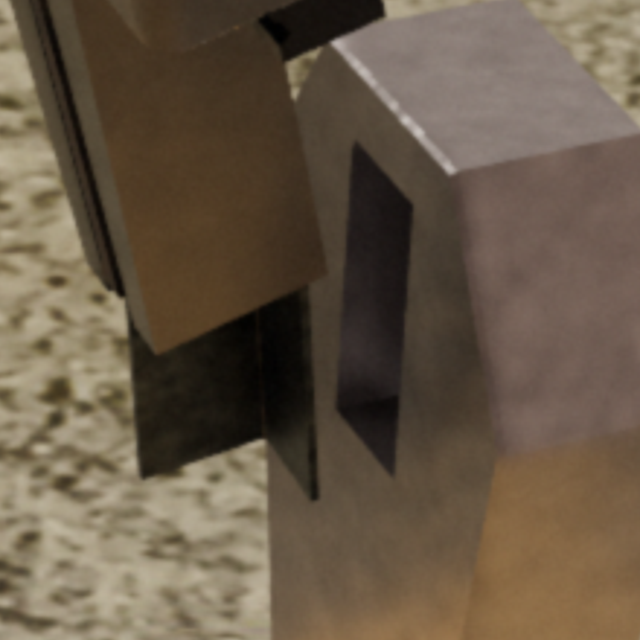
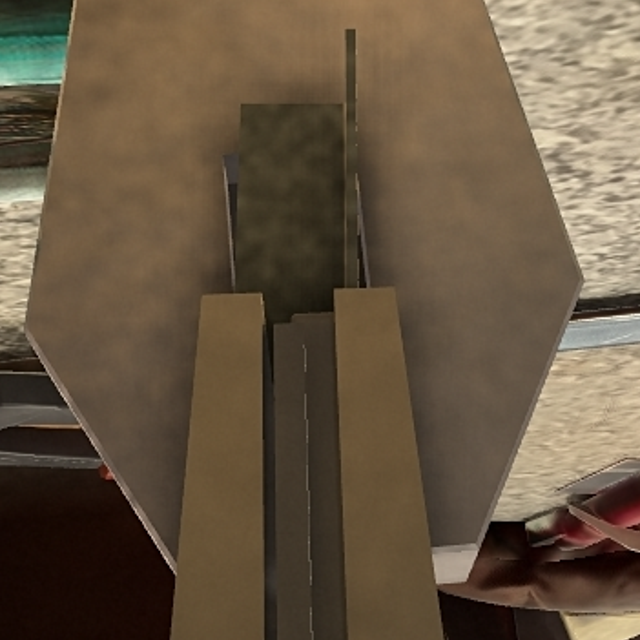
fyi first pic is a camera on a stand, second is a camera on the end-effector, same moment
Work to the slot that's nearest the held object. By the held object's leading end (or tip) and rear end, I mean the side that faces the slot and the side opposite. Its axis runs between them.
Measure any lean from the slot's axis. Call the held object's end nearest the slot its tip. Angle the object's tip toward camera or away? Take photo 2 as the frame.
away

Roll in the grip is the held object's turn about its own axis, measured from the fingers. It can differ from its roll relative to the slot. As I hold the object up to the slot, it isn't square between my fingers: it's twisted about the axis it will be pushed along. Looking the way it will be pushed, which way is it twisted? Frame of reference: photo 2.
Clockwise

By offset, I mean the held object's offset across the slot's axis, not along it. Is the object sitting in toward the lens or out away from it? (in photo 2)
out

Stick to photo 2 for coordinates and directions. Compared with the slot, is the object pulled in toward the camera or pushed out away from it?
Pushed out

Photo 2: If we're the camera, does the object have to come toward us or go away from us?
toward us

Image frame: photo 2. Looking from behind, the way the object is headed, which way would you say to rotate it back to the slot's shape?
Counterclockwise.
